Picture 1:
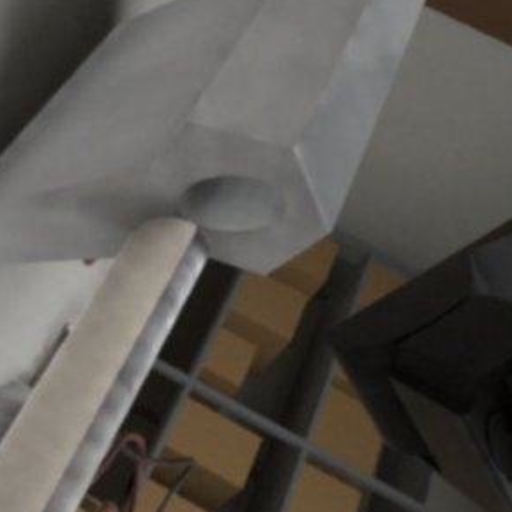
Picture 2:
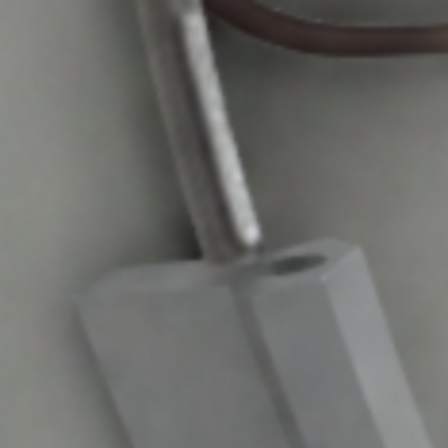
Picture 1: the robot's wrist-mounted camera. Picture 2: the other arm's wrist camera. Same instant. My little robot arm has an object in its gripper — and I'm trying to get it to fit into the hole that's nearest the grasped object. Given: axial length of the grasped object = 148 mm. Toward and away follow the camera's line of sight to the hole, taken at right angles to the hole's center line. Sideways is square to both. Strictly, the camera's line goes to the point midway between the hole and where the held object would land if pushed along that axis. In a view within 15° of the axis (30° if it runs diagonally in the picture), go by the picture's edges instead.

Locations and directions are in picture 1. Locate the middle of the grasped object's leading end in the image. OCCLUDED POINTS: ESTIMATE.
(172, 232)
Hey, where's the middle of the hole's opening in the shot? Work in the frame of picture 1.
(229, 204)
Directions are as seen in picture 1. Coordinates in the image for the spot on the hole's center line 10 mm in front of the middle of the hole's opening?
(191, 274)
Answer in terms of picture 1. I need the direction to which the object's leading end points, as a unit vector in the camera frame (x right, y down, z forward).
[0.44, -0.72, 0.54]
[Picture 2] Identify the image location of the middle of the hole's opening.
(291, 265)
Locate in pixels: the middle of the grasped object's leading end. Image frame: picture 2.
(238, 269)
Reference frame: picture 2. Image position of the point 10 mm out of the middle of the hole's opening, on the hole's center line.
(268, 192)
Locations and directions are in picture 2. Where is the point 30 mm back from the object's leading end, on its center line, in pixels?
(177, 48)
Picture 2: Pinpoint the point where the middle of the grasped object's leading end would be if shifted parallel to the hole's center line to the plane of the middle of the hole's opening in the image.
(240, 274)
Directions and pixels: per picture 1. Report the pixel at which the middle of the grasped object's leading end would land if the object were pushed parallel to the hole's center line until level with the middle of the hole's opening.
(174, 227)
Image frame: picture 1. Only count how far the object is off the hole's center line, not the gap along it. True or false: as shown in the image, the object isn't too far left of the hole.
False
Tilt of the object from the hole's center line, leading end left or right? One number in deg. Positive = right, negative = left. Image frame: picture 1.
-1
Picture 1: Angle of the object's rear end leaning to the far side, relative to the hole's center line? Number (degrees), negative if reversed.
-1
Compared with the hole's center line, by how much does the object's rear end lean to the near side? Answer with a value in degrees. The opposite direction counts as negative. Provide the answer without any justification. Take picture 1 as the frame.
+1
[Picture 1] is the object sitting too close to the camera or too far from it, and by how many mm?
too far from the camera, 7 mm
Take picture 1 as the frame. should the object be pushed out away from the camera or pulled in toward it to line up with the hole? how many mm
pulled in toward the camera, 7 mm
